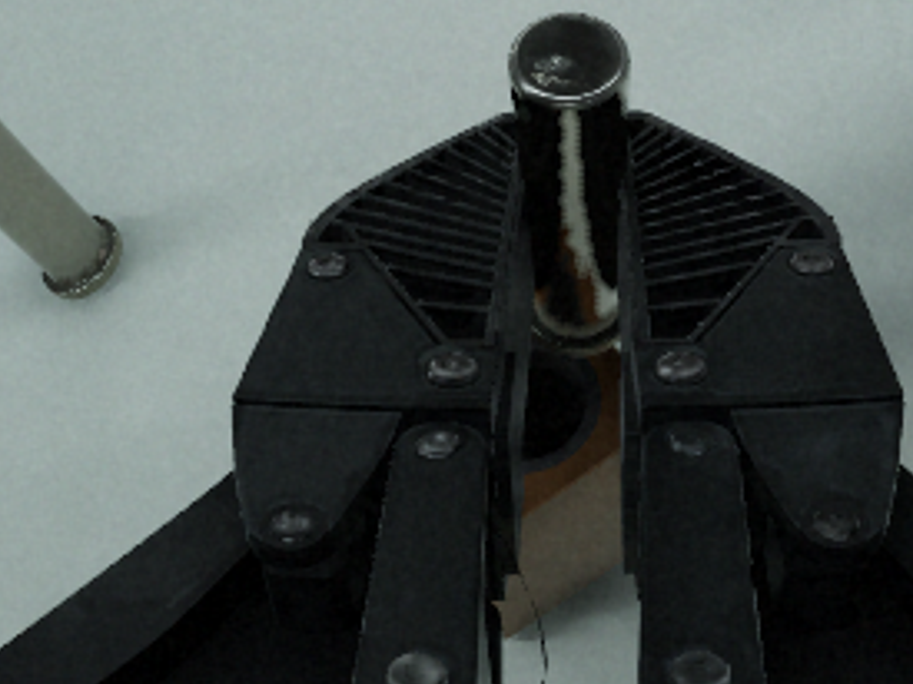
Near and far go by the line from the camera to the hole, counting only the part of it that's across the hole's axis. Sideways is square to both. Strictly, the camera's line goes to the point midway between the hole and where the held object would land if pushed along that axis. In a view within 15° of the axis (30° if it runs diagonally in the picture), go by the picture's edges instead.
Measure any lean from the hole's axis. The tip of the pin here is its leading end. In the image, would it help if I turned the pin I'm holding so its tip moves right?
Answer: Yes

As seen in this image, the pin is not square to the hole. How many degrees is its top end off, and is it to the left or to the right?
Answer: 10 degrees, to the right

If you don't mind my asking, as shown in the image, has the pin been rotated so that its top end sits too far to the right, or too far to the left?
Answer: Its top end sits 10° too far to the right.

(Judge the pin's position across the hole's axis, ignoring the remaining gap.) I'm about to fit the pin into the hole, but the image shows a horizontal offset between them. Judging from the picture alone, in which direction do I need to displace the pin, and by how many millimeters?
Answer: Left, 15 mm.

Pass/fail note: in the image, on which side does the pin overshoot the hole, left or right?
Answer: Right

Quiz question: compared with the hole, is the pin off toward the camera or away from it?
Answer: Away from it

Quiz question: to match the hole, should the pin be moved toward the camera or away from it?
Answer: Toward it

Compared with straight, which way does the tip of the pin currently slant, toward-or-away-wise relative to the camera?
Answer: Away from the camera

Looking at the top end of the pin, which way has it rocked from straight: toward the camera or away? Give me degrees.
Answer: Toward the camera, 9°
